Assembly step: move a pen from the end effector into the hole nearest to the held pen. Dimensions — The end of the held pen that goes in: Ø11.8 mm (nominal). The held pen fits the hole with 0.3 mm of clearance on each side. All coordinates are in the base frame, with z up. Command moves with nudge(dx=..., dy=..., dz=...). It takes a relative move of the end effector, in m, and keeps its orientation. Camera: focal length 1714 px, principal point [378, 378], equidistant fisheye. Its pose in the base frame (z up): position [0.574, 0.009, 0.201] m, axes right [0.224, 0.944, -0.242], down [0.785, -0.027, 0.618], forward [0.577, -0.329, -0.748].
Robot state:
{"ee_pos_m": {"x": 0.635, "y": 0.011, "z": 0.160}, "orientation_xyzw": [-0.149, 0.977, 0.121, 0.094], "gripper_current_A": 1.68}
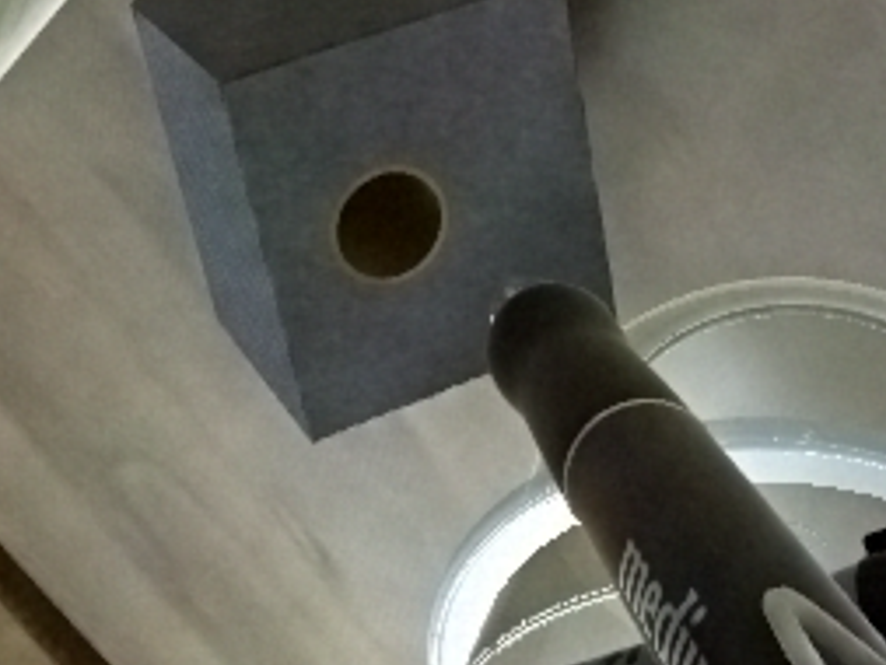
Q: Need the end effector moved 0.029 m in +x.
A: nudge(dx=0.029, dy=0.000, dz=0.000)
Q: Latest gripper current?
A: 1.68 A
